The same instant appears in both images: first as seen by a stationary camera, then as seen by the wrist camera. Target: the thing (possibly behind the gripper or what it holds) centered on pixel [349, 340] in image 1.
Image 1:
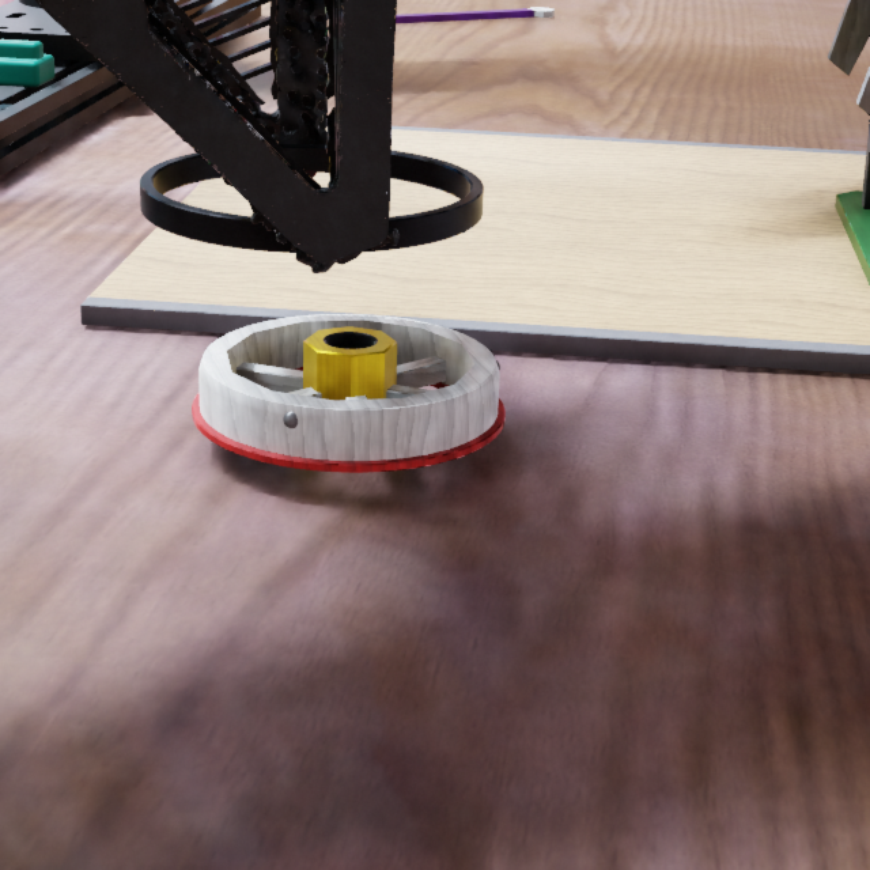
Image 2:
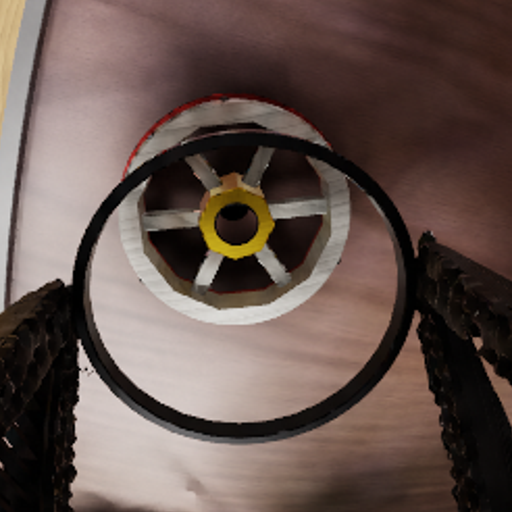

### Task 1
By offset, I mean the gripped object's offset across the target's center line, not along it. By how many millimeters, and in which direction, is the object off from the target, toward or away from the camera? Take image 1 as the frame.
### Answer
1 mm toward the camera
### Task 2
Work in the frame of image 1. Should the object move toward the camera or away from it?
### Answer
away
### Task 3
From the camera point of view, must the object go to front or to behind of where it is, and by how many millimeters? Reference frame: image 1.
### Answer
To behind, 1 mm
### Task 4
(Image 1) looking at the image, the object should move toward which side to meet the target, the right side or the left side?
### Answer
the right side
